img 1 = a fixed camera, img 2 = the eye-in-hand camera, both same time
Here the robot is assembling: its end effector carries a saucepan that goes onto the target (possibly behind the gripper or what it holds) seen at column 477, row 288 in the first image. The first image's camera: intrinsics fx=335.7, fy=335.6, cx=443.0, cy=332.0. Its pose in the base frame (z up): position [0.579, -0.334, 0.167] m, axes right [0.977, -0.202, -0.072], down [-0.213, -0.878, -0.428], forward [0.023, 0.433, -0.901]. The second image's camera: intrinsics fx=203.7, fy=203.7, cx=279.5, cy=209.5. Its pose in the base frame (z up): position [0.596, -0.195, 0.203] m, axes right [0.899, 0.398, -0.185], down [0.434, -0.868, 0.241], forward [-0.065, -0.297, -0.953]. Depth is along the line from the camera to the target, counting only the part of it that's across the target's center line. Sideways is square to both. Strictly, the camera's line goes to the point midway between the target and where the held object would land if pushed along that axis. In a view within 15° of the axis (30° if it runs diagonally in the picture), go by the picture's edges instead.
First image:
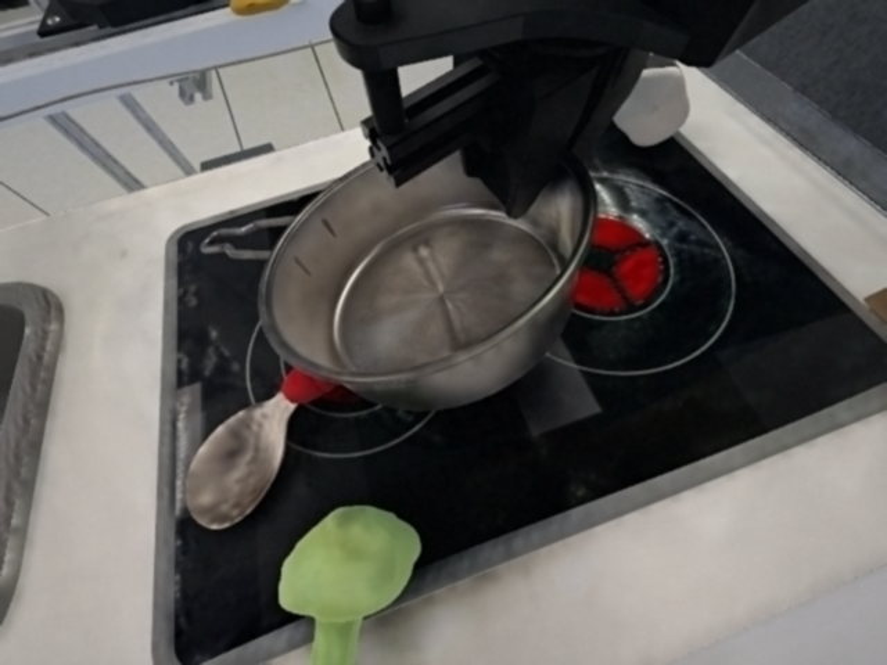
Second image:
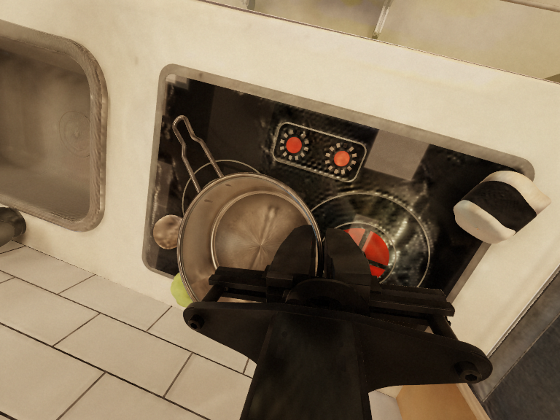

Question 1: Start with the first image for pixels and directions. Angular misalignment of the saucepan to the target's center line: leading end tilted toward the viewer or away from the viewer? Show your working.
Leading end at (442, 294)
30 mm back along its center line: (411, 228)
If it were straight, that would be at (434, 237)
The difference has a component of 12.9 px away from the viewer
At about 2.74 px/mm, that's 12.9 / 2.74 = 4.7 mm
Its back end leans asin(4.7 / 30) = 9° that way, so its leading end points toward the viewer
=> Toward
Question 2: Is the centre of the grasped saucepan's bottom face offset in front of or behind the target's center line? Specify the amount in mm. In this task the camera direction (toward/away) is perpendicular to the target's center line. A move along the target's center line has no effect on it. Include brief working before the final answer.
The first image: leading end at (442, 294), target at (477, 288)
The second image: leading end at (261, 245), target at (293, 228)
Let g be the gap along the axis, d the offset away from the first image's camera, and s the offset to the right in the first image
s ≈ -14.2 mm
In the first image it looks -2.4 mm out along the axis: 0.54 g + 0.84 d + 0.07 s = -2.4
In the second image it looks 20.4 mm out along the axis: 0.35 g - 0.9 d + 0.27 s = 20.4
Solving: g = 24.5 mm, d = -17.4 mm
=> 17.4 mm in front
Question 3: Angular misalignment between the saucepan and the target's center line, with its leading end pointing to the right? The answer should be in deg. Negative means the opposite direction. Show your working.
Leading end at (442, 294)
30 mm back along its center line: (411, 228)
If it were straight, that would be at (434, 237)
The difference has a component of 23.7 px to the left
At about 3.52 px/mm, that's 23.7 / 3.52 = 6.7 mm
Its back end leans asin(6.7 / 30) = 13° that way, so its leading end points to the right
=> 13
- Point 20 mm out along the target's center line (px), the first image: (478, 260)
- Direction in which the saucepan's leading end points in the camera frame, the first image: [0.30, 0.54, 0.79]
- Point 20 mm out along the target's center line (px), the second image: (290, 237)
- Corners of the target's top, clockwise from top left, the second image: (166, 69), (529, 170), (403, 366), (146, 265)
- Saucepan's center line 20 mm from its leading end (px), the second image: (250, 249)
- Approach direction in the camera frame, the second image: [0.19, -0.24, 0.95]
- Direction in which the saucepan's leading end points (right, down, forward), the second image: [0.27, 0.02, 0.96]
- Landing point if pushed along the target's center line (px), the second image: (268, 234)
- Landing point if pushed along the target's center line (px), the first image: (446, 325)
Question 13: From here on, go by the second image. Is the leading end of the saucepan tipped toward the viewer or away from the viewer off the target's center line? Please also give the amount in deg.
11° away
